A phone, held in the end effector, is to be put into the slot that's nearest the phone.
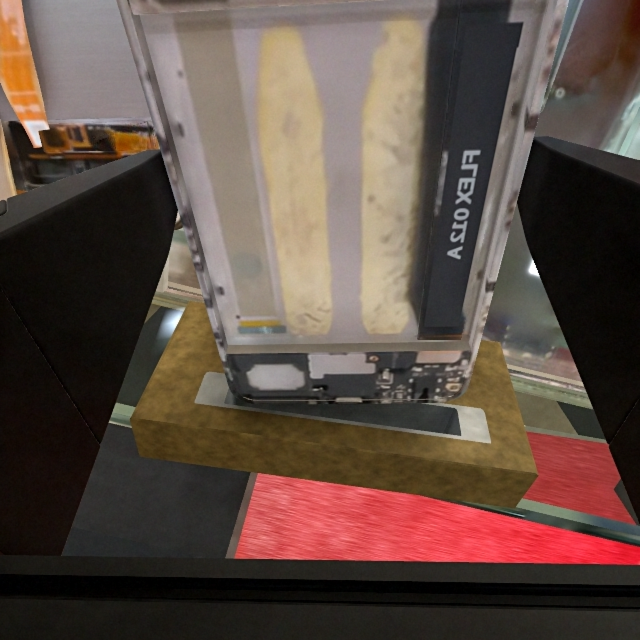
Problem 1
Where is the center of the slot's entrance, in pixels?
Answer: [343, 405]
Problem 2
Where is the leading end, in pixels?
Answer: [346, 396]
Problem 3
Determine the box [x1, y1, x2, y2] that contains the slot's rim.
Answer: [223, 377, 461, 436]
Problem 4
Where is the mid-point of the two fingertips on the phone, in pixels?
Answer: [337, 172]
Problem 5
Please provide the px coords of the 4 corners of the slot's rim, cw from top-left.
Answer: [232, 377], [457, 408], [461, 436], [223, 403]
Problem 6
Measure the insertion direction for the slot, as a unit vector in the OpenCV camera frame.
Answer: [-0.09, 0.75, 0.65]
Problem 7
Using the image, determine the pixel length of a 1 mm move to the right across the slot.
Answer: 3.2
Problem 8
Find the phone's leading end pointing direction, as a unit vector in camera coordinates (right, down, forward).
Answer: [0.06, 0.73, 0.68]
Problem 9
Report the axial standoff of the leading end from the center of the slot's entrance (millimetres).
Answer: 7 mm
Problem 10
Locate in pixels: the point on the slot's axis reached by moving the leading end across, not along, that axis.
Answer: [346, 391]
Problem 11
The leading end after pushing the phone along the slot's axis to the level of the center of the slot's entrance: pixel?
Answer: [343, 410]
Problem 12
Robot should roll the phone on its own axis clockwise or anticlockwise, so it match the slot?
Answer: clockwise
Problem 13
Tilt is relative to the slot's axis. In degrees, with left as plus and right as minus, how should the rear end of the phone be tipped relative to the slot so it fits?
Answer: -8°
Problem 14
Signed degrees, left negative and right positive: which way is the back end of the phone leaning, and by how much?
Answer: -8°
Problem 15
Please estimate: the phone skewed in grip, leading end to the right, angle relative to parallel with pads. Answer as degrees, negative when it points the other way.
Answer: 1
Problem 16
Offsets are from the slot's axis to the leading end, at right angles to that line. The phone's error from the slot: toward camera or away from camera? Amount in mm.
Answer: Toward camera, 2 mm.
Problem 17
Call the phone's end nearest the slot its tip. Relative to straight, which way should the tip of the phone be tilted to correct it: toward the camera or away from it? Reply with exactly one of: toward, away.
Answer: toward
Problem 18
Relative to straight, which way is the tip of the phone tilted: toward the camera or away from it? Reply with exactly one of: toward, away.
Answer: away
